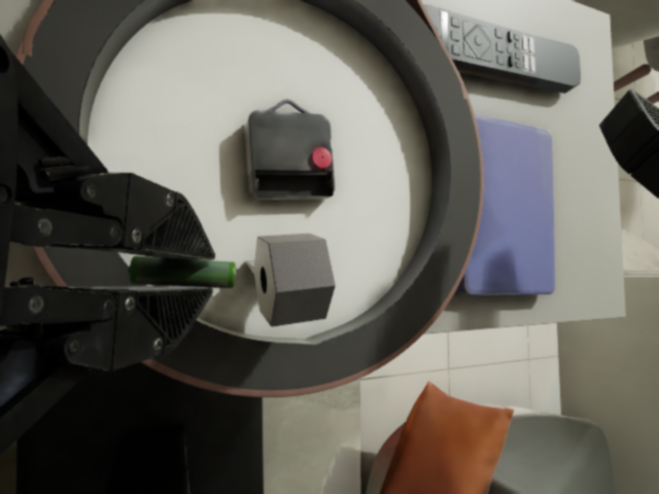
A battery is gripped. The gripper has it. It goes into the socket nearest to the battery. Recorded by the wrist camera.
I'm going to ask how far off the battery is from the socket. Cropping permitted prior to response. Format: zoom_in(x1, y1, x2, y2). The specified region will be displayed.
zoom_in(110, 180, 300, 370)
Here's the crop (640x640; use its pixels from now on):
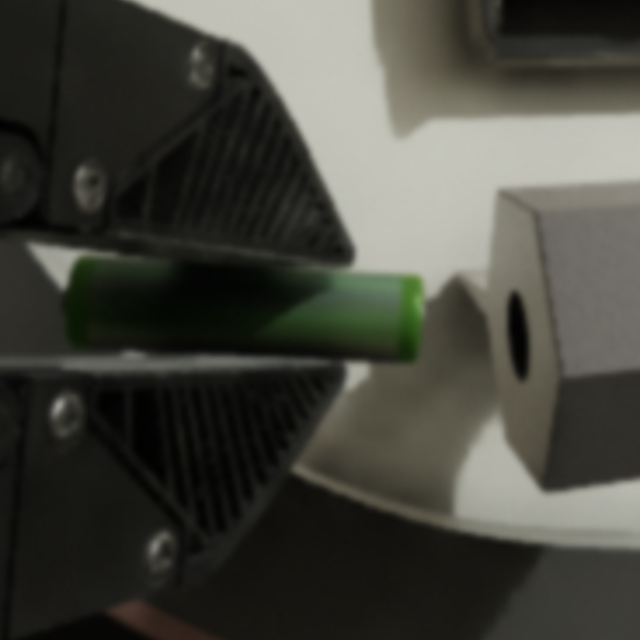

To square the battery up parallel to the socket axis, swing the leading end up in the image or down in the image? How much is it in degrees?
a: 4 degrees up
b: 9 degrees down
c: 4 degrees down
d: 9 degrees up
d
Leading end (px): [422, 319]
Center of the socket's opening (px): [518, 335]
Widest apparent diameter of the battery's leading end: 90 px
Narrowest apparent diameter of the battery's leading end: 3 px
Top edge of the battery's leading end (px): [425, 274]
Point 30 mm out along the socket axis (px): [321, 356]
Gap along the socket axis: 14.7 mm
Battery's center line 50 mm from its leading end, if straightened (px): [59, 354]
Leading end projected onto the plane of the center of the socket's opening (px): [516, 310]
